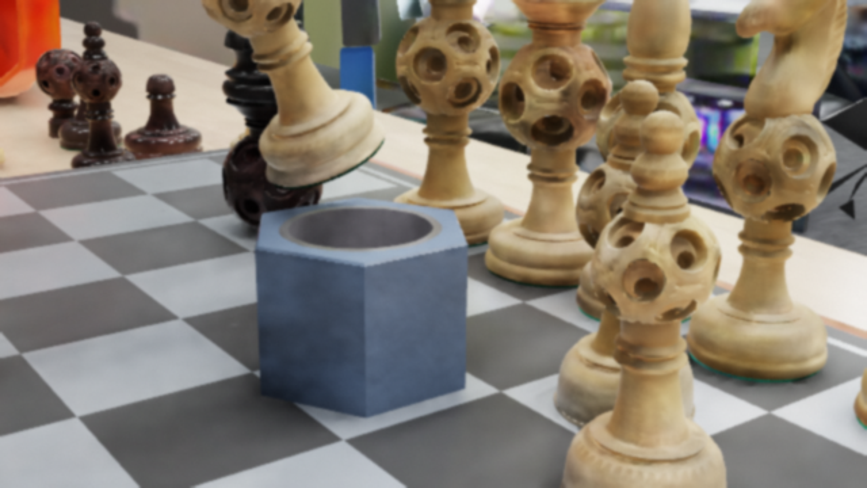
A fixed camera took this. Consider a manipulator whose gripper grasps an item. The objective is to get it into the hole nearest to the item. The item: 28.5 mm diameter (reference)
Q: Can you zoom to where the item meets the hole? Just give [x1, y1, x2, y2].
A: [190, 0, 580, 390]
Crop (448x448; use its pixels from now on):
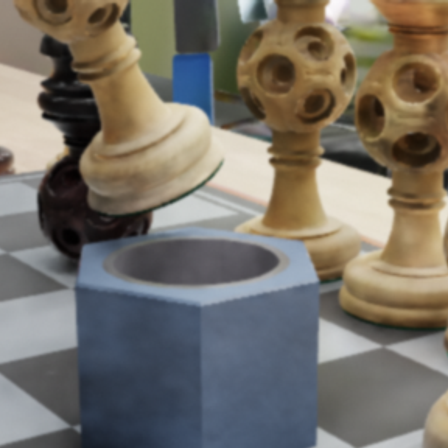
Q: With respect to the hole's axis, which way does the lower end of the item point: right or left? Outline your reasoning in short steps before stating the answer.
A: Lower end at (157, 178)
30 mm back along its center line: (98, 40)
If it were straight, that would be at (154, 23)
The difference has a component of 55.4 px left
At about 5.37 px/mm, that's 55.4 / 5.37 = 10.3 mm
Its top leans asin(10.3 / 30) = 20° that way, so its lower end points right
Answer: right
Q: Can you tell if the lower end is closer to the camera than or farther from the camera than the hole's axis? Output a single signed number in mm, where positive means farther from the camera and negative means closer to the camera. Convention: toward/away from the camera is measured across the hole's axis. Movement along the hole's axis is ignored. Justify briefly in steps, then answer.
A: Lower end at (157, 178), hole at (196, 260)
Gap along the axis ≈ 12.2 mm
Pushed straight in, it lands at (159, 238)
Its miss has a component of 22.9 px farther from the camera
Scale that way ≈ 1.43 px/mm
Offset = 22.9 / 1.43 = 16.0 mm
Answer: +16.0
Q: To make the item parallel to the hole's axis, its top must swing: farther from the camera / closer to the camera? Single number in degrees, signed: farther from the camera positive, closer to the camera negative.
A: +12
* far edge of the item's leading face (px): (153, 150)
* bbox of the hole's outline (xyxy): [113, 238, 279, 285]
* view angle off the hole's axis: 73 degrees
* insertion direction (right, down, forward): [-0.01, 0.95, 0.30]
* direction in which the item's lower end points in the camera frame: [0.32, 0.81, 0.49]
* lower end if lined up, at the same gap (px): (195, 197)
